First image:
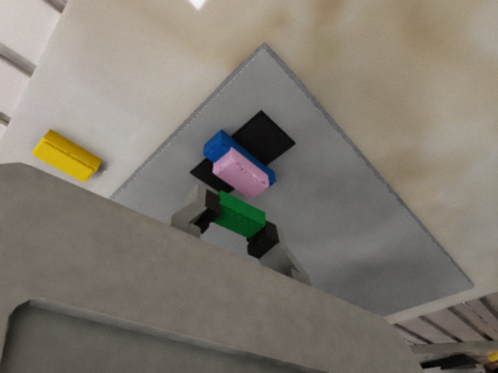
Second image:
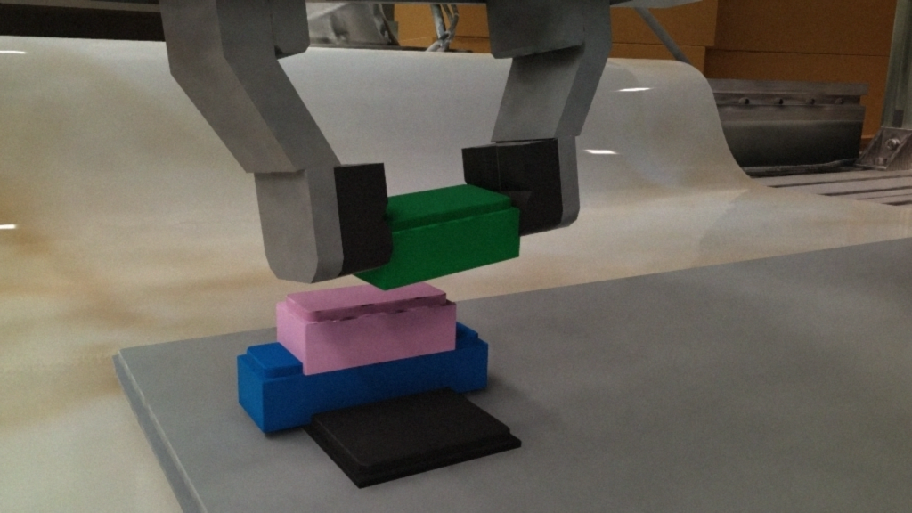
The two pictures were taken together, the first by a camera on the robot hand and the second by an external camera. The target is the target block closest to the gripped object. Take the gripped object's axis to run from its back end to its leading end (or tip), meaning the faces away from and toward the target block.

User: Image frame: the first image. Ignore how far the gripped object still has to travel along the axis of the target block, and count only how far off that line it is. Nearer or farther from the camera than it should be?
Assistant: farther
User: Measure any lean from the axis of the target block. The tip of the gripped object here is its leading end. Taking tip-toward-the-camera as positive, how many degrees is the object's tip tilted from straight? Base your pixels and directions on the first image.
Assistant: 2 degrees
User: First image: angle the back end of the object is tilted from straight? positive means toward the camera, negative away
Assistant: -2°
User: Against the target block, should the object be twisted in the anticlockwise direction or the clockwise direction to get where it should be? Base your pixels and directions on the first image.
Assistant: clockwise
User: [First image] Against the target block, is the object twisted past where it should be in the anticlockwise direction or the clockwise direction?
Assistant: anticlockwise
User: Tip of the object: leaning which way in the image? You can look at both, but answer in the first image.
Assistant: Right
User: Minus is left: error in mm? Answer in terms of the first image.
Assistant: -3.7 mm
